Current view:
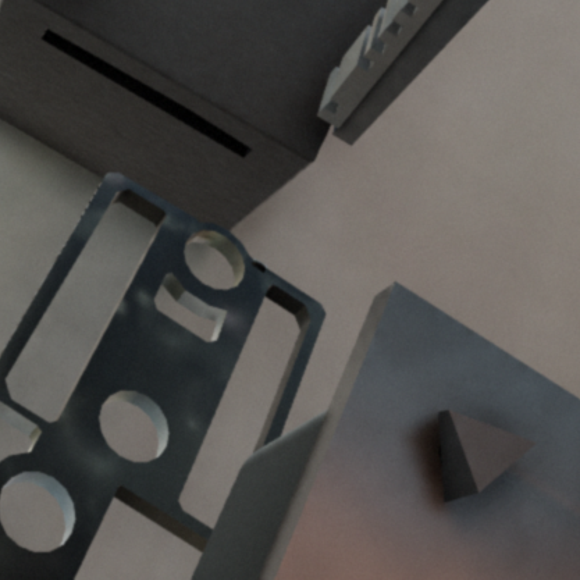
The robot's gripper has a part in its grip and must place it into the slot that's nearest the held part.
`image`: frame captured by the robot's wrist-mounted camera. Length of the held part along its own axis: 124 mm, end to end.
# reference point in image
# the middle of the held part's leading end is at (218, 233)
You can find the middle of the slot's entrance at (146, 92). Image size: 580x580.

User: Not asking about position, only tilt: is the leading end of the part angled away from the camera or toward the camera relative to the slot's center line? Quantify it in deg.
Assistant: away, 19 deg

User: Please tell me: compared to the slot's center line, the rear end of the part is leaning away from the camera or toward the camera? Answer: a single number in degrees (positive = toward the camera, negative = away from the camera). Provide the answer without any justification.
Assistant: +19

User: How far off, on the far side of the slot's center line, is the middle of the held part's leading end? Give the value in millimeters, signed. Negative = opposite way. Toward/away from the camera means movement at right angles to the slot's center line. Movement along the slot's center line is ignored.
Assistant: -10.8

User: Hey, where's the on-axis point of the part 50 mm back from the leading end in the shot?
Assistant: (85, 512)

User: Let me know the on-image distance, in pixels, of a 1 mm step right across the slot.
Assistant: 6.0

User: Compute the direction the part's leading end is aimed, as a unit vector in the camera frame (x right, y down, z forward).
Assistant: [0.38, -0.58, 0.72]

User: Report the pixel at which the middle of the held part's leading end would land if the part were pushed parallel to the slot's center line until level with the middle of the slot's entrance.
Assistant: (272, 125)

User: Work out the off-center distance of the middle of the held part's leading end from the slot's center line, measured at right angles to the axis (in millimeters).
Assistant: 23.2 mm
